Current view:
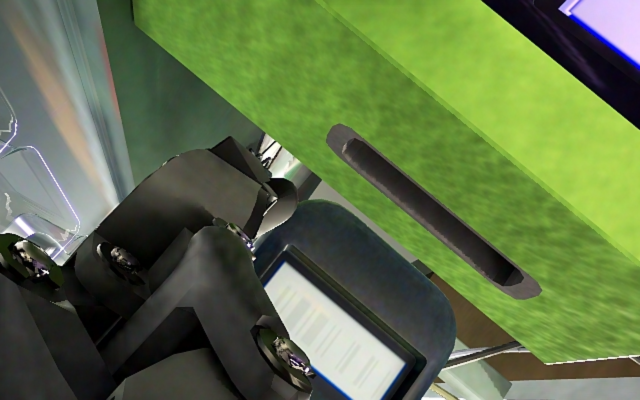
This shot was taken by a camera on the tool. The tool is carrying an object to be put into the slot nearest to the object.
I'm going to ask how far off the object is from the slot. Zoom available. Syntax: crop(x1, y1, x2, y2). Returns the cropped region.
crop(290, 50, 640, 400)
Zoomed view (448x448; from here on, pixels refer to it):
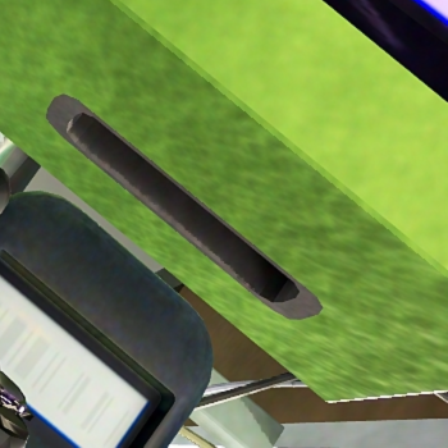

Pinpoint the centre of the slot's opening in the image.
(179, 210)

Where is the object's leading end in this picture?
(129, 255)

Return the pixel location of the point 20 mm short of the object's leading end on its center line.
(66, 339)

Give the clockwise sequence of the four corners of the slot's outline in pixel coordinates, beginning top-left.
(80, 106), (307, 293), (271, 306), (62, 133)

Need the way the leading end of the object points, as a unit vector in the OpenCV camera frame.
[0.61, -0.75, 0.26]

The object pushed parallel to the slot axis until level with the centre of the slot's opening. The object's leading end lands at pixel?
(172, 199)

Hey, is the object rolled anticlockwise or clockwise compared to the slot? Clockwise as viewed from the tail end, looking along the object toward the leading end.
clockwise

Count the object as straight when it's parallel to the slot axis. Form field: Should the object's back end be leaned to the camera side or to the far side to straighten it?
The back end should be leaned 5.1° to the camera side.

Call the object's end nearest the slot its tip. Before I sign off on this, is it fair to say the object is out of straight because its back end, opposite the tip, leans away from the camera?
Yes

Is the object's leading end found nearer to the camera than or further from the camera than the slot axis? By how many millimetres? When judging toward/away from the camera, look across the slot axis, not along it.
1.8 mm nearer

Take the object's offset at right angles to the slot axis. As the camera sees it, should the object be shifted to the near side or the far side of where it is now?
the far side

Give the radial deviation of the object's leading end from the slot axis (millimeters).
3.0

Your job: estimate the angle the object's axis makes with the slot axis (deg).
5.1
